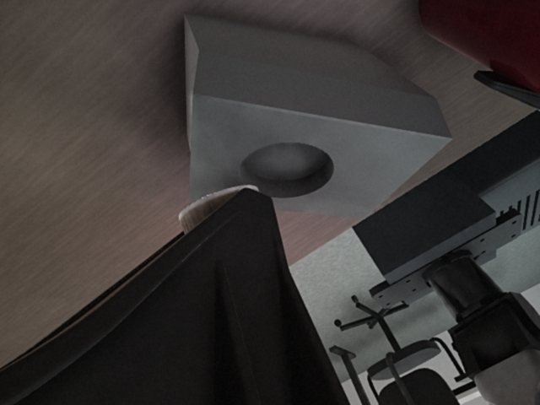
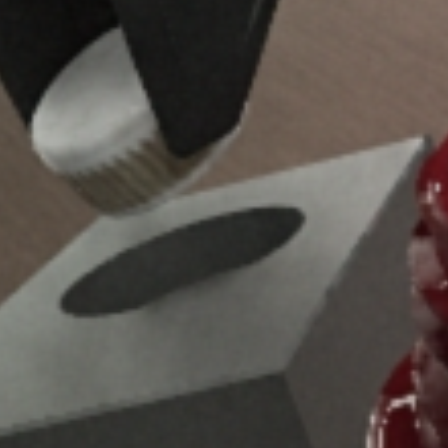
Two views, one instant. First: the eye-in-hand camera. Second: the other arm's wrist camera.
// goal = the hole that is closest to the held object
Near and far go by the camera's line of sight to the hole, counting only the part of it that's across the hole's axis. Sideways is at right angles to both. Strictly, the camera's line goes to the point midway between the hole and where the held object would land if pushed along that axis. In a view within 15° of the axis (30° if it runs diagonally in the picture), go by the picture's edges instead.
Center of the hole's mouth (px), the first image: (286, 173)
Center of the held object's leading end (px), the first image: (219, 203)
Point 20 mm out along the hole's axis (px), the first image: (289, 220)
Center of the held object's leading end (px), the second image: (169, 143)
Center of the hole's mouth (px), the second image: (184, 257)
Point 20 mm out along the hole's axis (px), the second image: (134, 129)
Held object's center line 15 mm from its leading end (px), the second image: (106, 80)
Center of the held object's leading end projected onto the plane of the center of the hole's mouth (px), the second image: (194, 210)
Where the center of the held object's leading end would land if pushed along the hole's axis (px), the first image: (221, 177)
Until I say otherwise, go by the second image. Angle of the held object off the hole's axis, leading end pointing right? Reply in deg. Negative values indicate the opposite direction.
21
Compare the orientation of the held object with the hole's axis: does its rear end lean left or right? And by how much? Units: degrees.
Left, 21°
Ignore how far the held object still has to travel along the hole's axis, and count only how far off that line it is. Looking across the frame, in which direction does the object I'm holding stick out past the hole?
To the right.
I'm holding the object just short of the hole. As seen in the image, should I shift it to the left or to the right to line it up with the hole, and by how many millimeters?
To the left, 4 mm
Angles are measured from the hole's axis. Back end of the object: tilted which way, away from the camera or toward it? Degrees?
Toward the camera, 18°
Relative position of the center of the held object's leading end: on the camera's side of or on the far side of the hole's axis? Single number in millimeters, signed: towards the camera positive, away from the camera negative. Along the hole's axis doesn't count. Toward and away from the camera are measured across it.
-25
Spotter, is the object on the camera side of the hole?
No
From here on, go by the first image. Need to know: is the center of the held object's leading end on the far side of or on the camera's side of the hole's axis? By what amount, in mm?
Far side, 3 mm
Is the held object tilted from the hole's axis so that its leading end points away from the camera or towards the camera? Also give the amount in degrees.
Towards, 17°
